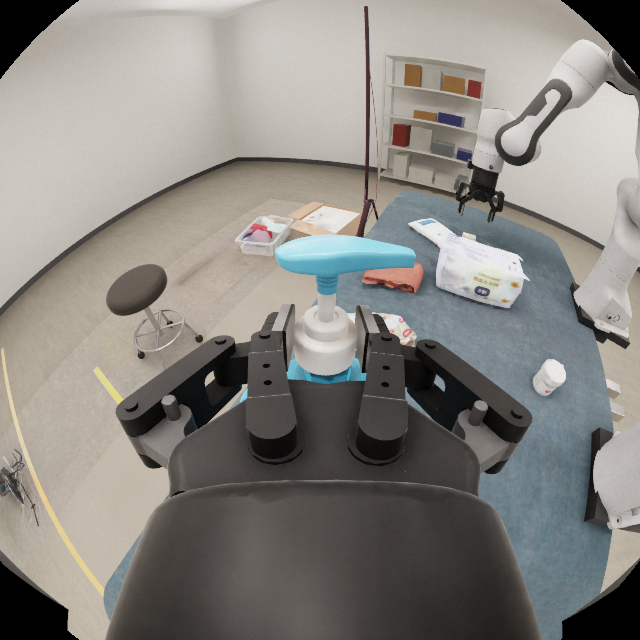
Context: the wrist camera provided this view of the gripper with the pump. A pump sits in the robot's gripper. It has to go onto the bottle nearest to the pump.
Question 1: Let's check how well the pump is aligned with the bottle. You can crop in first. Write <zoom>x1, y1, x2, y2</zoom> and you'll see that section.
<zoom>260, 210, 480, 430</zoom>
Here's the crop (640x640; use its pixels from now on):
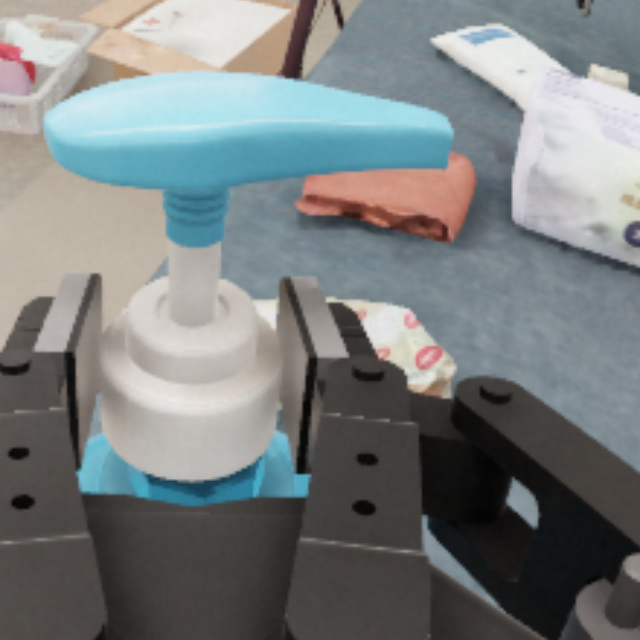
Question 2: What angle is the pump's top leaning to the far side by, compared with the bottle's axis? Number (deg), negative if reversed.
8
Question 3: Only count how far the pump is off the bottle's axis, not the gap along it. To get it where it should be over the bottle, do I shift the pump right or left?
right
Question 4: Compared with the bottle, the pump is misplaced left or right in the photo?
Left
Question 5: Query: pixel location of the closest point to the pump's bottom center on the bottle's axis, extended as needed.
(197, 417)
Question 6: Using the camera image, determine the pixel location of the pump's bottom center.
(188, 415)
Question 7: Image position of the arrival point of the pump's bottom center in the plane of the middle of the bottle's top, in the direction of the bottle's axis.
(189, 435)
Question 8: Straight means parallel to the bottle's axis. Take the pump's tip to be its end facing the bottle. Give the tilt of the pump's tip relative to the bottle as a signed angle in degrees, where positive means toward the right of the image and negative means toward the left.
-2°
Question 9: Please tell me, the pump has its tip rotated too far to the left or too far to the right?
Too far to the left.
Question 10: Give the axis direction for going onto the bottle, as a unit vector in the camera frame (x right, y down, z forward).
[0.02, 0.70, 0.71]
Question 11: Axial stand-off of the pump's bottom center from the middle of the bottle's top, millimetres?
6.9 mm
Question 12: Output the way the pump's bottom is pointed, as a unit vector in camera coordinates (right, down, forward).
[-0.01, 0.79, 0.61]
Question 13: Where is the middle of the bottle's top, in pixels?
(197, 437)
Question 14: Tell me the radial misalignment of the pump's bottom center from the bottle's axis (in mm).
1.9
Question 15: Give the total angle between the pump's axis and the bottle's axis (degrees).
8
